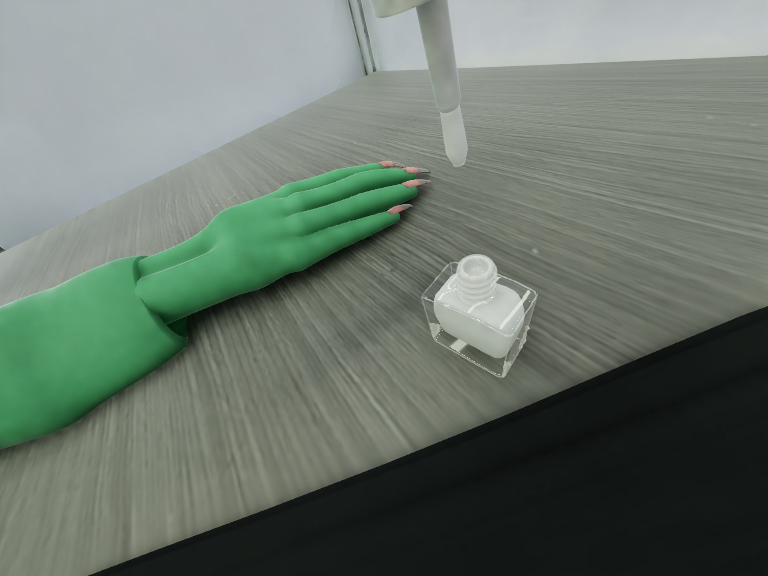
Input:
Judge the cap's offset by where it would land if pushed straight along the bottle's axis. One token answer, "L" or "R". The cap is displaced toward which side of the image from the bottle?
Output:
L
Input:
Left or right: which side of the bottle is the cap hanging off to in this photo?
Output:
left
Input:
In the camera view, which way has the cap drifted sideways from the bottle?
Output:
To the left
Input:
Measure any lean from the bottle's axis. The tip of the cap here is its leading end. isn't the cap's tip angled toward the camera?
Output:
no
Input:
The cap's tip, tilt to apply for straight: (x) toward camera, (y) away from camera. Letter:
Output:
x
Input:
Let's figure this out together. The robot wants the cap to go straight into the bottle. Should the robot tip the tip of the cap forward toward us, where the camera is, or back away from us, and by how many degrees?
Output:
Forward toward us, 7.6 degrees.
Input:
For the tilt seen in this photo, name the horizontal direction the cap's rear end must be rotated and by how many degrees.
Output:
Right, 5.6°
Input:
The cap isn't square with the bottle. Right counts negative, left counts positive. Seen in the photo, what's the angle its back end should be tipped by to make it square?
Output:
-5.6°
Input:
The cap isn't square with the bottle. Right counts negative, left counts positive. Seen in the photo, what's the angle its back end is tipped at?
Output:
5.6°
